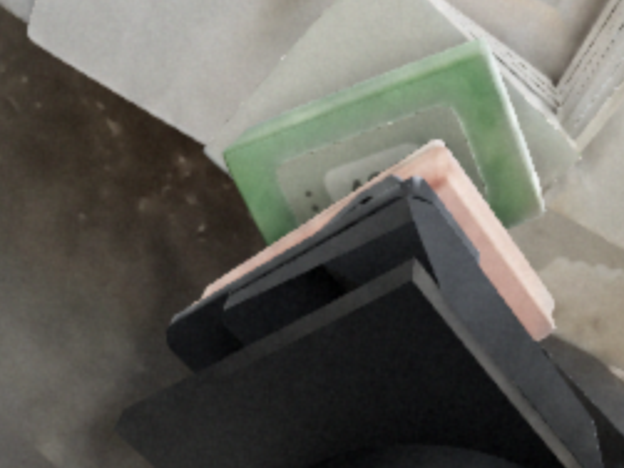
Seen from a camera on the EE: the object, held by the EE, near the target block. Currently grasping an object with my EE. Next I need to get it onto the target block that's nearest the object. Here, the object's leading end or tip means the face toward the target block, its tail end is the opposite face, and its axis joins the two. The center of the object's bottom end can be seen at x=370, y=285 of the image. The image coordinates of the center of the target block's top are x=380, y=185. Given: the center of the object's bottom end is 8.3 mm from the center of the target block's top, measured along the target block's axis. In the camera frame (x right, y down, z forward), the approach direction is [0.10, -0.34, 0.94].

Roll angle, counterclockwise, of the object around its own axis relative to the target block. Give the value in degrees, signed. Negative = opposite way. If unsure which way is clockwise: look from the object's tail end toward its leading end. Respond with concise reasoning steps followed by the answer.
Across its leading end, its midline runs from x=262, y=348 to x=492, y=211
Matched to the target block, that would run from x=246, y=326 to x=505, y=237
So it's rolled about 13° counterclockwise
Final answer: +13
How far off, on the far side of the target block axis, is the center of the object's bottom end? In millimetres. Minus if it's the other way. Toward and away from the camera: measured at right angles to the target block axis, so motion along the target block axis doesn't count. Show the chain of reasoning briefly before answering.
Leading end at x=370, y=285, target block at x=380, y=185
Gap along the axis ≈ 8.3 mm
Pushed straight on, it lands at x=373, y=273
Its miss has a component of 85.7 px away from the camera
Scale that way ≈ 2.68 px/mm
Offset = 85.7 / 2.68 = 32.0 mm
Final answer: +32.0
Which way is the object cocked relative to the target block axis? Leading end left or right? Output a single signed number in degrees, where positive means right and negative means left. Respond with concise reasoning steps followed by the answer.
Leading end at x=370, y=285
10 mm back along its center line: x=368, y=302
If it were straight, that would be at x=365, y=301
The difference has a component of 3.2 px right
At about 3.14 px/mm, that's 3.2 / 3.14 = 1.0 mm
Its tail end leans asin(1.0 / 10) = 6° that way, so its leading end points left
Final answer: -6
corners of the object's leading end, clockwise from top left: x=205, y=286, x=438, y=135, x=539, y=279, x=316, y=403
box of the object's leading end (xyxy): [205, 135, 539, 403]
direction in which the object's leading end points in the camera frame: [0.00, -0.35, 0.94]
